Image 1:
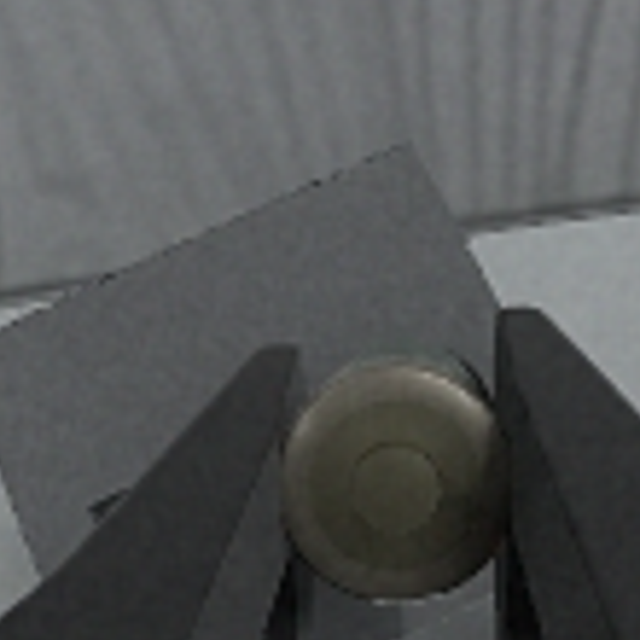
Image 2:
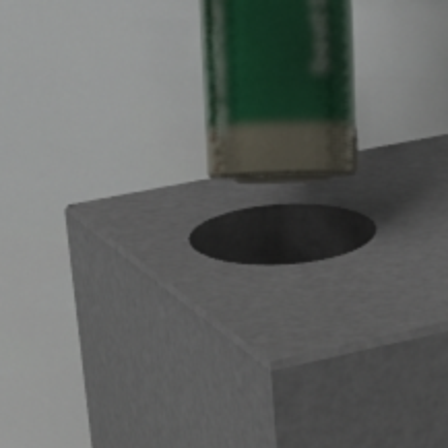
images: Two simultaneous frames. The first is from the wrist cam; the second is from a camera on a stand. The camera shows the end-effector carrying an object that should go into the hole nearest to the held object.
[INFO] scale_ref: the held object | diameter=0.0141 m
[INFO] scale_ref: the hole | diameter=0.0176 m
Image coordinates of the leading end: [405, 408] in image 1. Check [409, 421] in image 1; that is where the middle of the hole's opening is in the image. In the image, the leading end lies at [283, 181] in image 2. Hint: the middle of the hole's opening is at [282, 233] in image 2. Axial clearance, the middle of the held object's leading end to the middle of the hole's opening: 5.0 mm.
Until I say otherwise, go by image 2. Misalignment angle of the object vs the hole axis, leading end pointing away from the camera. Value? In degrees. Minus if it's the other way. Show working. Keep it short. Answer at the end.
If it were straight, the object would be seen about 73° from end-on
It's seen about 92° from end-on
Its back end leans 92 - 73 = 19° away from the camera, so its leading end points toward the camera
Answer: -19
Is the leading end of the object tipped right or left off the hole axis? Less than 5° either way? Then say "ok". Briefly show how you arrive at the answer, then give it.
Leading end at [283, 181]
10 mm back along its center line: [278, 71]
If it were straight, that would be at [276, 75]
The difference has a component of 2.9 px right
At about 10.95 px/mm, that's 2.9 / 10.95 = 0.3 mm
Its back end leans asin(0.3 / 10) = 2° that way, so its leading end points left
Answer: ok
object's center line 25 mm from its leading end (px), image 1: [401, 437]
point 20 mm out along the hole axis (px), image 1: [409, 366]
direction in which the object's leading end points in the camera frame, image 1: [0.03, -0.07, 1.00]
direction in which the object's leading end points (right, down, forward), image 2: [0.03, 0.99, 0.14]
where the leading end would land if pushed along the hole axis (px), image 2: [287, 233]
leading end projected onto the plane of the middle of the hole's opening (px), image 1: [405, 419]
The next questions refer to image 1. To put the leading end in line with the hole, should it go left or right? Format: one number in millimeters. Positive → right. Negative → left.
0.4
